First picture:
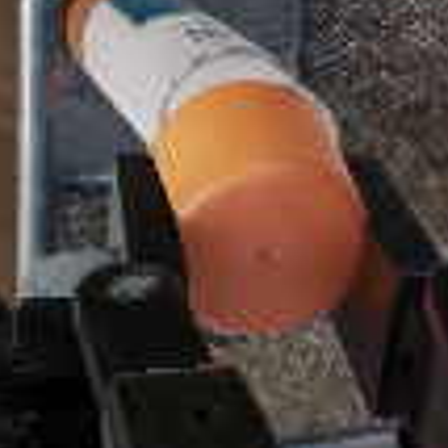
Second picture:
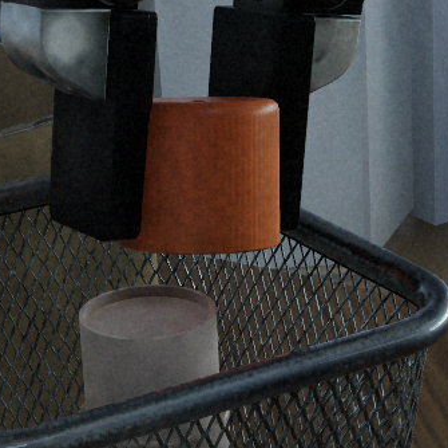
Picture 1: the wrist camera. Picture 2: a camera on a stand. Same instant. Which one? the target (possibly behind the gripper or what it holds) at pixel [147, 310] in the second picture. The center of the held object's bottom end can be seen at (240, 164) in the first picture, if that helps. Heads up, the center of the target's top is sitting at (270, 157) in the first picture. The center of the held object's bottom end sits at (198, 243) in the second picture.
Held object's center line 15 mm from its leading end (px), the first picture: (257, 218)
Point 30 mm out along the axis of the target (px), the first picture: (349, 224)
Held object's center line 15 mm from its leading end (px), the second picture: (198, 156)
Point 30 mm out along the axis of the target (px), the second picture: (137, 145)
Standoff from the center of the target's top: 11.1 mm
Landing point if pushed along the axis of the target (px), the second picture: (201, 302)
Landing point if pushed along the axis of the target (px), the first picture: (216, 142)
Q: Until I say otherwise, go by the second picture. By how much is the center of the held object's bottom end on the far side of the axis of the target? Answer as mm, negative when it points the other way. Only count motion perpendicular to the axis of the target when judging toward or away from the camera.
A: 2.1
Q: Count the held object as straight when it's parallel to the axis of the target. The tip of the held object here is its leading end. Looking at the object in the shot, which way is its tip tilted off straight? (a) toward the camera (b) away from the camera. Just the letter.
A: a
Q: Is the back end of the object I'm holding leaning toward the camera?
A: No.
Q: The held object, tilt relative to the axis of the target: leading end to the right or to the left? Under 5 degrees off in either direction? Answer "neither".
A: neither
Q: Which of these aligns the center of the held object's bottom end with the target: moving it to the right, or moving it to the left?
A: Left
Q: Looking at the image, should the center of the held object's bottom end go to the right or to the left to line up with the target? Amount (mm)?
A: 9.5 mm left
